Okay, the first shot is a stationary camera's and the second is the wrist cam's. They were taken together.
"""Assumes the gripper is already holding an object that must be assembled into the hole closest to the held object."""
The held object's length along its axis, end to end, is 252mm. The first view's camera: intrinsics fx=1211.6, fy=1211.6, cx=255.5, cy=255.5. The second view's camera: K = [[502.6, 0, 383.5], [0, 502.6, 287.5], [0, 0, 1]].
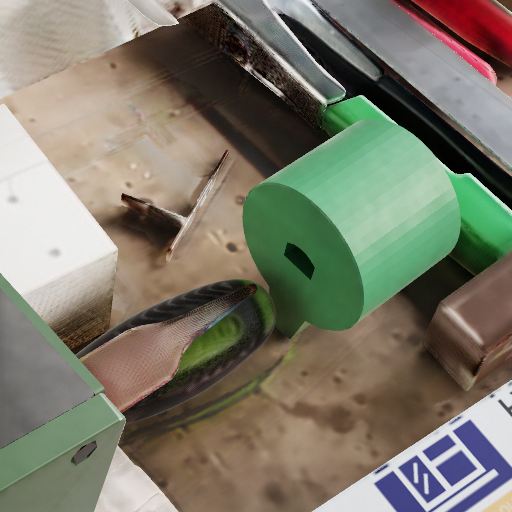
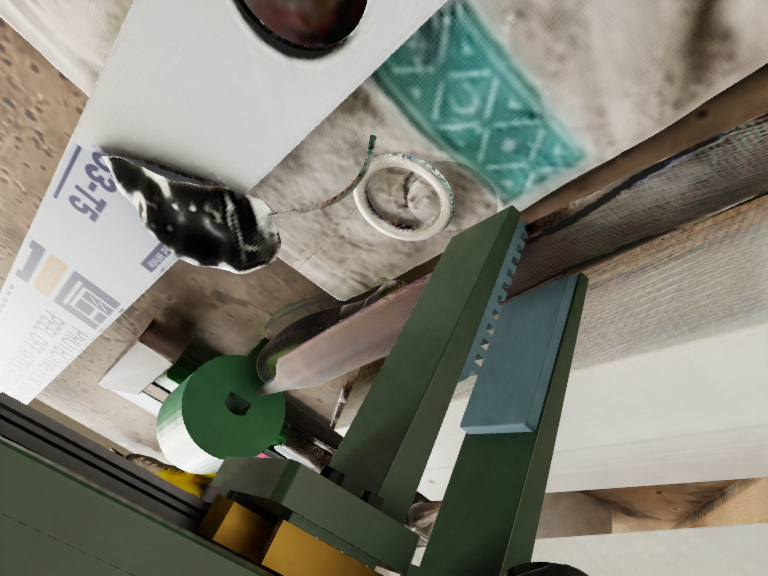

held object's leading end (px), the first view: (254, 286)
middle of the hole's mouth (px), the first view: (299, 259)
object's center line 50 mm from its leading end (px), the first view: (143, 354)
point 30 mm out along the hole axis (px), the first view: (236, 302)
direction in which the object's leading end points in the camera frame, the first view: [0.72, -0.42, 0.55]
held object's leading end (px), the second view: (257, 393)
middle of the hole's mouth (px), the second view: (236, 405)
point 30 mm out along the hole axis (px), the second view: (258, 391)
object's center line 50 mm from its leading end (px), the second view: (298, 375)
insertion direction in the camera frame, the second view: [-0.58, 0.40, 0.71]
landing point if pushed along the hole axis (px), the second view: (244, 401)
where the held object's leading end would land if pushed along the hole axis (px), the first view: (292, 260)
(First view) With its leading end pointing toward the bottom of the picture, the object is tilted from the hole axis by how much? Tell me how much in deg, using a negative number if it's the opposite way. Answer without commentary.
3
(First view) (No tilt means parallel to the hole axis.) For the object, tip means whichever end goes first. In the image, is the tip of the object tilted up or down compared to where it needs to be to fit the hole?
down
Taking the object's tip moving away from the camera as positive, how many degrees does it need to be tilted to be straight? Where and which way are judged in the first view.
-4°
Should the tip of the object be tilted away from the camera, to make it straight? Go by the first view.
No
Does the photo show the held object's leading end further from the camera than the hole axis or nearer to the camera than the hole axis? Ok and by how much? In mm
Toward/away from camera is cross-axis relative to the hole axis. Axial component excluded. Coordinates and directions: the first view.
further, 4.6 mm
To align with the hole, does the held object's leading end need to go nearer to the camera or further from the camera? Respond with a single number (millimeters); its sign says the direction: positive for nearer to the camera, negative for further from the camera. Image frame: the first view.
4.6
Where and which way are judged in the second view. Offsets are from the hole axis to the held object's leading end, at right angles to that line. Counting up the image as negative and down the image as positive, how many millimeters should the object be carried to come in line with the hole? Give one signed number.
+2.6 mm
